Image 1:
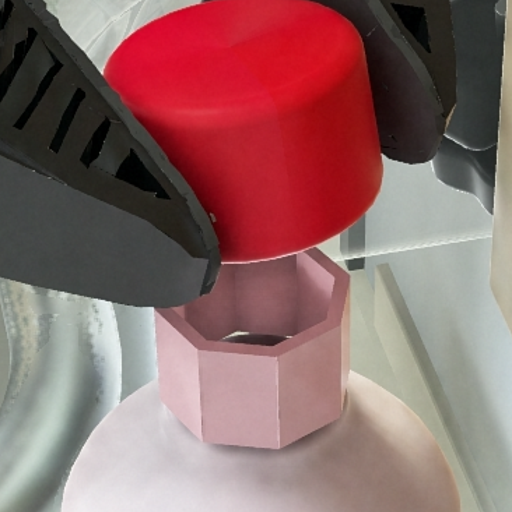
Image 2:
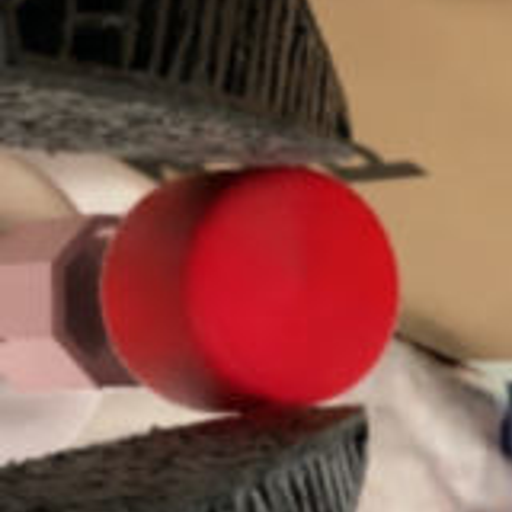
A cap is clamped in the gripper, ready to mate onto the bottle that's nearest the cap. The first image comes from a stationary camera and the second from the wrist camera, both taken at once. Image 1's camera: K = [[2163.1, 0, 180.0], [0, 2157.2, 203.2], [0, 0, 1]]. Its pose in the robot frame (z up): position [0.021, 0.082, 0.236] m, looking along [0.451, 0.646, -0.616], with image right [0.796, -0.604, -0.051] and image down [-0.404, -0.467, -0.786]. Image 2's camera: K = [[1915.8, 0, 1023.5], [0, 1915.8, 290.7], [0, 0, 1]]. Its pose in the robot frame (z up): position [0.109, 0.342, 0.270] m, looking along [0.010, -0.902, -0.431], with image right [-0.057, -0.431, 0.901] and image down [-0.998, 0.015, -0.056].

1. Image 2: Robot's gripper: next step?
Swing the cap's rear end 10 degrees to the far side, pivoting on its leading end. Then guide it straight on.
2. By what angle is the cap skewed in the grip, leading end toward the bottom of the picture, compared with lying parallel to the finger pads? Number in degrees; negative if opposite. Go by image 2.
2
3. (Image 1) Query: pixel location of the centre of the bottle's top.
[254, 291]
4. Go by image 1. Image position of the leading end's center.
[253, 199]
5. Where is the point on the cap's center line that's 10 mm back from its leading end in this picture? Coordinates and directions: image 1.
[238, 103]
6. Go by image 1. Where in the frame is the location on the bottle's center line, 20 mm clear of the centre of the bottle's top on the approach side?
[247, 119]
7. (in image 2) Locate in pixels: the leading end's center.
[210, 293]
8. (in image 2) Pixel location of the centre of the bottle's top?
[129, 300]
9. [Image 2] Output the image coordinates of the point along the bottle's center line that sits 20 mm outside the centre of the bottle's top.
[273, 289]
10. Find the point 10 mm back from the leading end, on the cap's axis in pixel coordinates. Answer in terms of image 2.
[270, 288]
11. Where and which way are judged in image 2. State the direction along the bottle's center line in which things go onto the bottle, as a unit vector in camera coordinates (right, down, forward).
[-0.90, 0.06, 0.43]
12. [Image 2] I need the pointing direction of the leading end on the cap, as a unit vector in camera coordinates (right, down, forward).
[-0.82, 0.05, 0.57]
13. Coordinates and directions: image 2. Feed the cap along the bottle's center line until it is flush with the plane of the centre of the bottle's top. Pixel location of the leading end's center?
[132, 299]
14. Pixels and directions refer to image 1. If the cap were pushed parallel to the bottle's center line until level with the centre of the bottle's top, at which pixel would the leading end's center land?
[257, 292]
